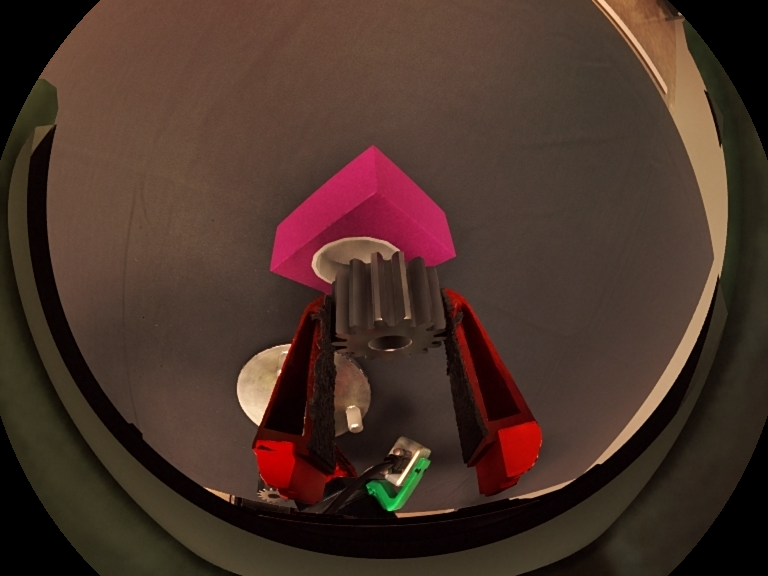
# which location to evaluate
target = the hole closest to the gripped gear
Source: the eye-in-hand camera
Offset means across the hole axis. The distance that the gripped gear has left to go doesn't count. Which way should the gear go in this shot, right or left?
It should go left.
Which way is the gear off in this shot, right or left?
It's off to the right.
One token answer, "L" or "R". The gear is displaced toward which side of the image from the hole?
R
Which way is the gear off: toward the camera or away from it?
Toward the camera, 29.5 mm.
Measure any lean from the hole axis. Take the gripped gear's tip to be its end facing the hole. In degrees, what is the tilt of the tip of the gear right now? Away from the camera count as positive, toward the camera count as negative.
+4°
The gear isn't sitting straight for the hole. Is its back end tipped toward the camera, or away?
Toward
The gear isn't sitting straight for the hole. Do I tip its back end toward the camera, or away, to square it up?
Away
